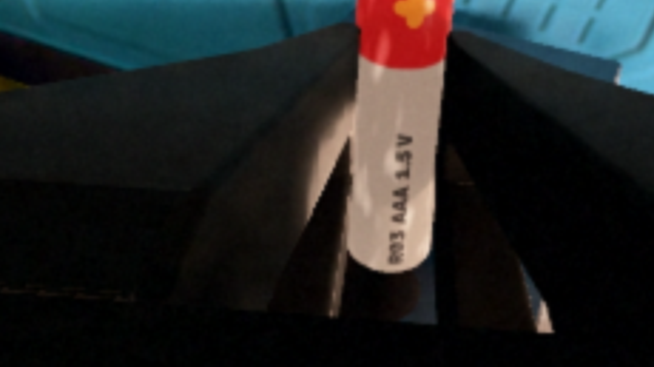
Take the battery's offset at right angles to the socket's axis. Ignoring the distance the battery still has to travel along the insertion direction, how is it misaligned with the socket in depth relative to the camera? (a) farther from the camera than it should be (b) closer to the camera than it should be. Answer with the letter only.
a
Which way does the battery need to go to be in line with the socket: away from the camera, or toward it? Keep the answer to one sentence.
It needs to go toward the camera.
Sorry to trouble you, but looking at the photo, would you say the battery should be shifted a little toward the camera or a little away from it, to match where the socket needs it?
toward
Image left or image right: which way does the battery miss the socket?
Image right
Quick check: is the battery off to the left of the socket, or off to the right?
It's off to the right.
